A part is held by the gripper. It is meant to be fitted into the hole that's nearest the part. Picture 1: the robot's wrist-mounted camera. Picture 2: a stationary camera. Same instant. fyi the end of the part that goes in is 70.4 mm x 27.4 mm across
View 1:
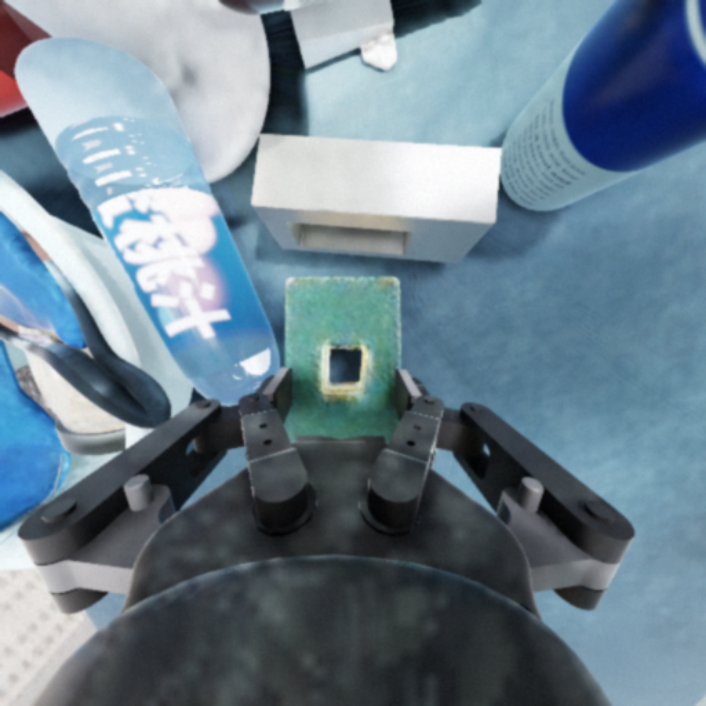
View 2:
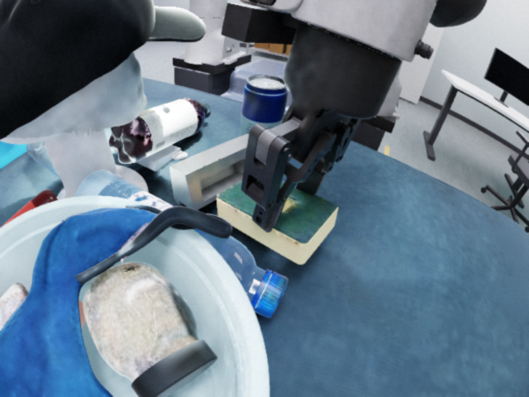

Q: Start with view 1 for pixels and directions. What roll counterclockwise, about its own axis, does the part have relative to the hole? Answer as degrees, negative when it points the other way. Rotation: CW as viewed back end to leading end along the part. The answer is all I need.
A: -3
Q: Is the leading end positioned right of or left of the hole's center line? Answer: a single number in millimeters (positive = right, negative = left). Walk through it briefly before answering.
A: Leading end at (343, 281), hole at (350, 239)
Gap along the axis ≈ 22.5 mm
Pushed straight in, it lands at (347, 247)
Its miss has a component of 2.1 px left
Scale that way ≈ 1.58 px/mm
Offset = 2.1 / 1.58 = 1.3 mm
So: -1.3
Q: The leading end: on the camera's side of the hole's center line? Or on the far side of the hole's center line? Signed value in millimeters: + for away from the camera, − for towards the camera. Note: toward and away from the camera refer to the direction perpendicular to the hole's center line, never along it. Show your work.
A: View 1: leading end at (343, 281), hole at (350, 239)
View 2: leading end at (237, 192), hole at (225, 178)
Let g be the gap along the axis, d the offset away from view 1's camera, and s the offset to the right in view 1
s ≈ -1.3 mm
In view 1 it looks 24.8 mm out along the axis: 0.89 g + 0.46 d = 24.8
In view 2 it looks 9.1 mm across the axis (down is positive): 0.8 d - 0.59 s = 9.1
Solving: g = 22.5 mm, d = 10.4 mm
So: 10.4
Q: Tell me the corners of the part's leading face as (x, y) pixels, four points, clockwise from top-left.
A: (287, 275), (398, 275), (390, 286), (297, 286)
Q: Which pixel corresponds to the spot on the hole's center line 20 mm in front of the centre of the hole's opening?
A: (346, 271)
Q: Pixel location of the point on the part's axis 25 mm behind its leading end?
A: (343, 319)
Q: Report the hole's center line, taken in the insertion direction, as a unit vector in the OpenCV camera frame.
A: [0.10, -0.99, 0.04]
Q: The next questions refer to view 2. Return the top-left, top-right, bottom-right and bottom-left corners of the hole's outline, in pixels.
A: (198, 180), (246, 157), (249, 177), (203, 201)
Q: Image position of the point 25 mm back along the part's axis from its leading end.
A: (254, 200)
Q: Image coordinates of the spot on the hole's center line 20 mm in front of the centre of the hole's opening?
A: (236, 183)
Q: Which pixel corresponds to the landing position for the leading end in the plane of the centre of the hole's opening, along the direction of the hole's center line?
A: (225, 186)
